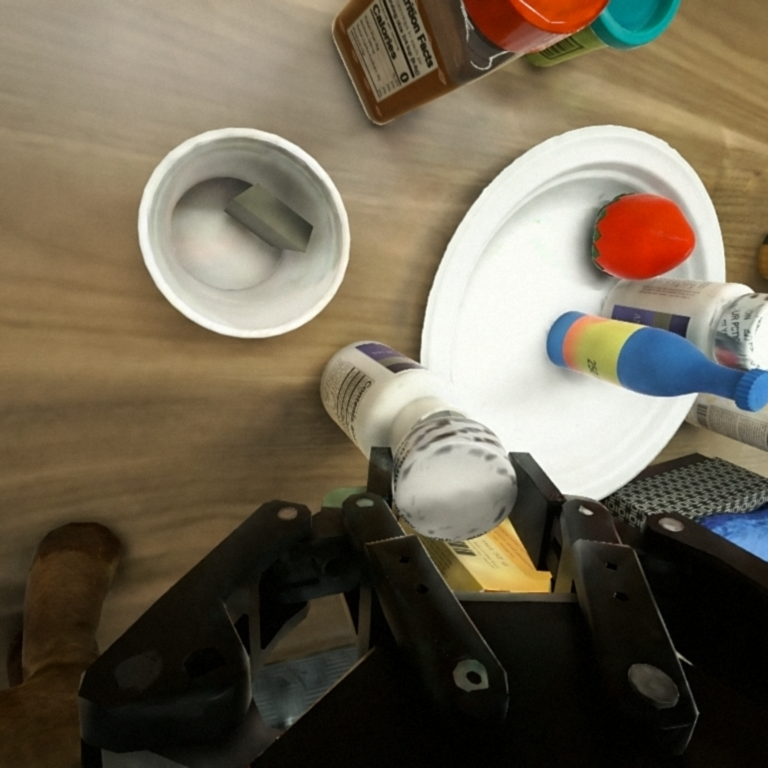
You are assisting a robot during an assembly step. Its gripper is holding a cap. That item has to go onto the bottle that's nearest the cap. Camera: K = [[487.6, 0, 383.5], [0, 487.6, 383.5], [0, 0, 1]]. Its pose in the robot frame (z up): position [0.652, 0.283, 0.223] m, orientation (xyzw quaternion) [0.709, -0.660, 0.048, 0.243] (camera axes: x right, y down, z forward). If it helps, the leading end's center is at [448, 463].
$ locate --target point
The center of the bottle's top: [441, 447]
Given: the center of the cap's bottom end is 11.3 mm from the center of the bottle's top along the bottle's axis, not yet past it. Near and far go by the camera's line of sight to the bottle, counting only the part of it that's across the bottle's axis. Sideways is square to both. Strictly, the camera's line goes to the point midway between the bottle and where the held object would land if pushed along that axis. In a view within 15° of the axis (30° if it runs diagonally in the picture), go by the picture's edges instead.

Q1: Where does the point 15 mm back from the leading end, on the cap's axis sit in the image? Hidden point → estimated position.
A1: [454, 490]
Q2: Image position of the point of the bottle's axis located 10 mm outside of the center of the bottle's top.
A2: [455, 458]
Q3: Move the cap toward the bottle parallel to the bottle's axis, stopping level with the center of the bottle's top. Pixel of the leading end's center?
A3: [432, 450]
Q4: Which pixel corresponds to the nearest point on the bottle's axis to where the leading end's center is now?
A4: [457, 460]
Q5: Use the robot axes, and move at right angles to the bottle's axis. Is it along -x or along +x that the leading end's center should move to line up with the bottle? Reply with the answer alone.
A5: +x
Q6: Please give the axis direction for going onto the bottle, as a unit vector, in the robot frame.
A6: [0.00, 0.00, -1.00]
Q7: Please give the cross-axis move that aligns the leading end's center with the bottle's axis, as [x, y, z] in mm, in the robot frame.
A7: [1.1, -3.4, 0.0]
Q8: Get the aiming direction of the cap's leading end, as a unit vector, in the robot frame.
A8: [0.16, -0.37, -0.92]
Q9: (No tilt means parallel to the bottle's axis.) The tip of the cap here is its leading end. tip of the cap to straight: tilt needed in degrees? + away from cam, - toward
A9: -13°
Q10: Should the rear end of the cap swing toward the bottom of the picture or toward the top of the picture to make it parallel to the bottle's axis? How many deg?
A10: Up, 20°
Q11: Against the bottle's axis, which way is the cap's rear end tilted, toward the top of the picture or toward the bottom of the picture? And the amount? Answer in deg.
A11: Down, 20°
